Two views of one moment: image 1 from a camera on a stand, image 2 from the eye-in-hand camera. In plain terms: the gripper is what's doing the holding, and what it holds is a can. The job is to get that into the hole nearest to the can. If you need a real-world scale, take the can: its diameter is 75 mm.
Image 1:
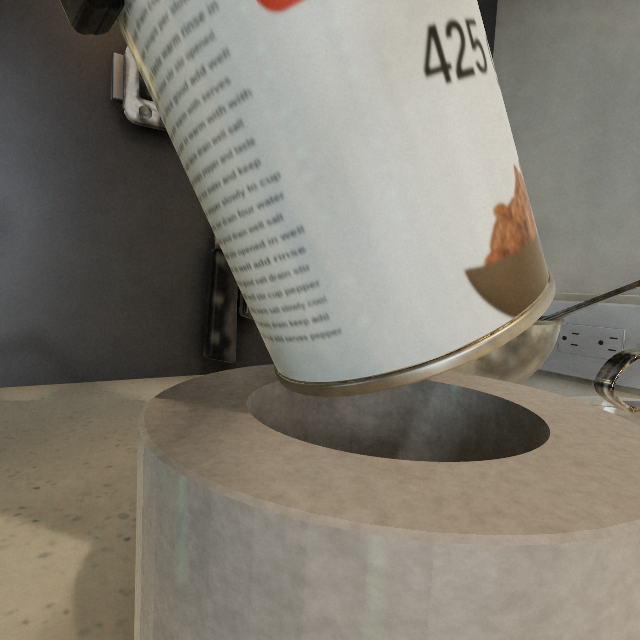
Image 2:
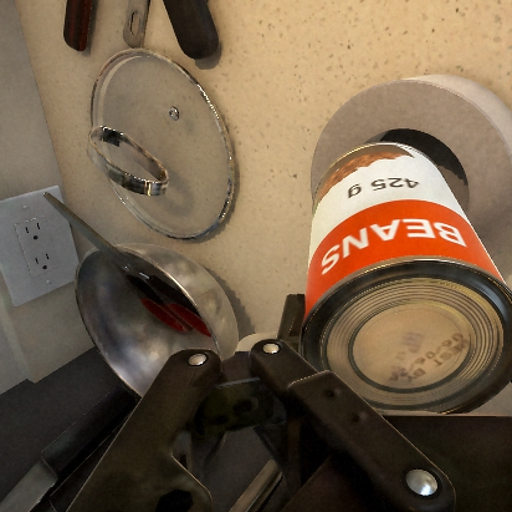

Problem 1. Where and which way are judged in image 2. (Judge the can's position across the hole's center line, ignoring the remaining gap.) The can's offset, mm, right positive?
-5.4 mm
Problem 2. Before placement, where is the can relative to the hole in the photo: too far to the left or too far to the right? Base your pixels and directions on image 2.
It's too far to the left.
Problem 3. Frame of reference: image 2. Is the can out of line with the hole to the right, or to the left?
left
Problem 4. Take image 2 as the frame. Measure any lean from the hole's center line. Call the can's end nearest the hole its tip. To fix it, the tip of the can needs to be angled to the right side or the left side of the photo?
It needs to be angled to the right side.
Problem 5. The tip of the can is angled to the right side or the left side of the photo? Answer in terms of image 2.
It is angled to the left side.
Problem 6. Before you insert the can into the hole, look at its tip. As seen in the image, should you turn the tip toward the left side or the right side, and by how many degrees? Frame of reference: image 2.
The right side, 26 degrees
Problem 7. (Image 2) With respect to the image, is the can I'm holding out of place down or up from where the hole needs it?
down
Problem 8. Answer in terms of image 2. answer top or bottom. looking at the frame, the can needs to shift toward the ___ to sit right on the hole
top
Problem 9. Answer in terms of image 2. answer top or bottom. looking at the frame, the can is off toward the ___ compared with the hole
bottom
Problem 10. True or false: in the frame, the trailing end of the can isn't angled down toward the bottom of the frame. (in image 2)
False
